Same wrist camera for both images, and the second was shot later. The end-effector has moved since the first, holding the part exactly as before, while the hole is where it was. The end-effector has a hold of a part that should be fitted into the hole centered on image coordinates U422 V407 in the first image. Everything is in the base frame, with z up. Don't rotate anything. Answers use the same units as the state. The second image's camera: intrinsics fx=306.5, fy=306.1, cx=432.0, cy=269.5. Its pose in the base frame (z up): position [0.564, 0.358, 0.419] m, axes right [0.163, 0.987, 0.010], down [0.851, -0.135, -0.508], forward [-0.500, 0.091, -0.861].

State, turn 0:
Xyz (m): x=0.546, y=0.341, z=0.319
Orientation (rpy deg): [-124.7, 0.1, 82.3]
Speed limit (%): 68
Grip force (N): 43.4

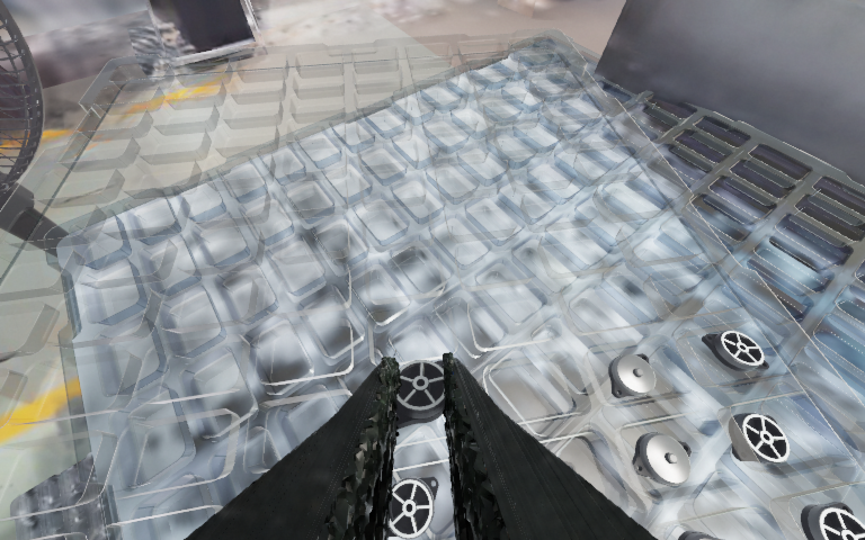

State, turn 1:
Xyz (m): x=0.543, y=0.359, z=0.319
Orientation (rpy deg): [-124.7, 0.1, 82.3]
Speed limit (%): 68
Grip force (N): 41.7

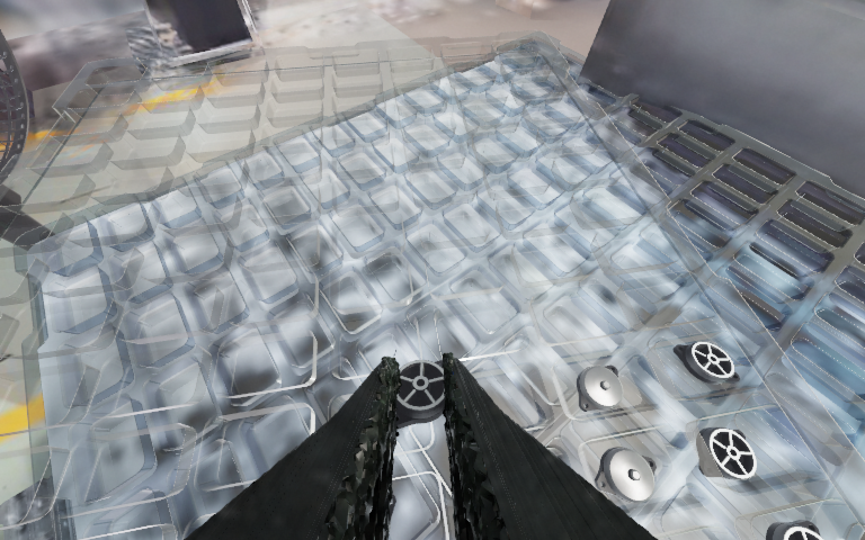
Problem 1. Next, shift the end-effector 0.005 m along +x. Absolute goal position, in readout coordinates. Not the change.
x=0.548, y=0.359, z=0.319
